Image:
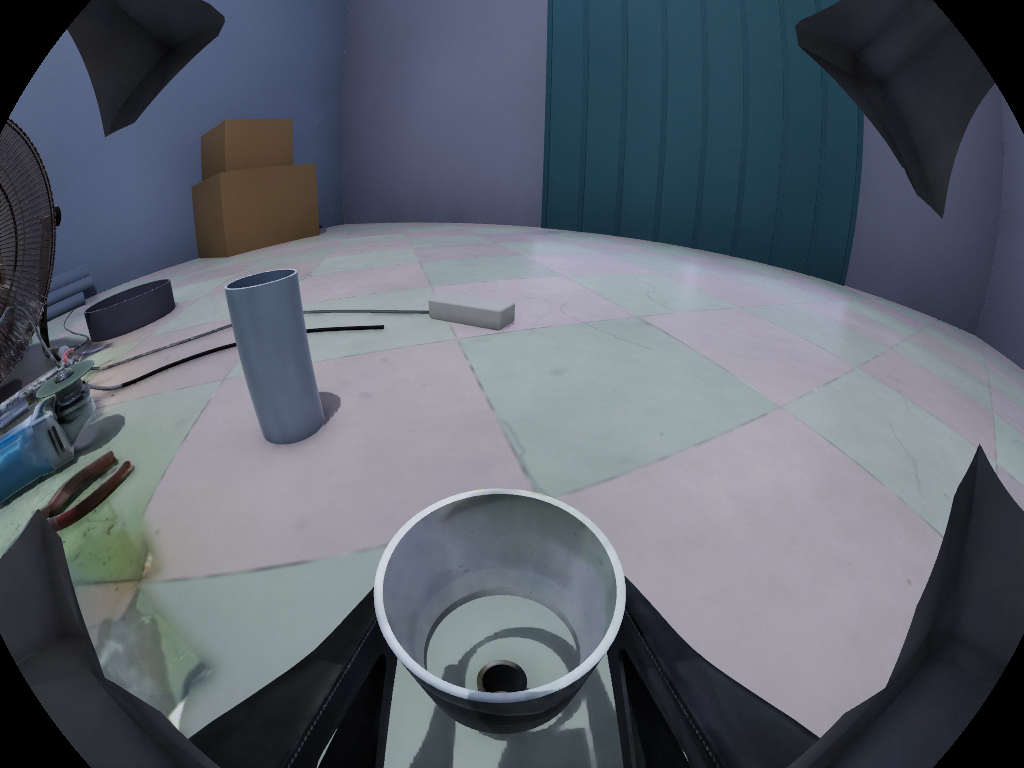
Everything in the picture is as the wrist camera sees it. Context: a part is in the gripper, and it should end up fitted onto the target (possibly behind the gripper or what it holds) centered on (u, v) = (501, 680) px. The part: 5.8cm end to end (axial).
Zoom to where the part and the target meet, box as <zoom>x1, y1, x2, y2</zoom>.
<zoom>330, 498, 600, 768</zoom>
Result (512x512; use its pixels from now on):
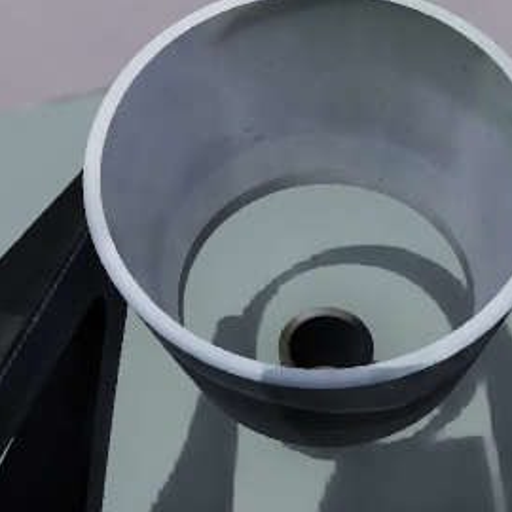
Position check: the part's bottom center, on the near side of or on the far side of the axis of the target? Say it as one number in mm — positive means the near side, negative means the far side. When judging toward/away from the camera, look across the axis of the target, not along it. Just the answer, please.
-3
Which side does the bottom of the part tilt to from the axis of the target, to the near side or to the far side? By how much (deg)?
Far side, 5 degrees
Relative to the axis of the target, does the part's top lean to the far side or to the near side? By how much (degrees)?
Near side, 5 degrees
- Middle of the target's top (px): x=325, y=346
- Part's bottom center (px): x=326, y=304
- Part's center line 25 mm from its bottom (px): x=324, y=257
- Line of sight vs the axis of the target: 19 degrees
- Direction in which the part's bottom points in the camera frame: [-0.01, 0.84, 0.54]
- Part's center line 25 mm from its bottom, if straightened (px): x=327, y=244
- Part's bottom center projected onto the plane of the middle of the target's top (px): x=326, y=333
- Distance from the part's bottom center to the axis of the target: 3 mm
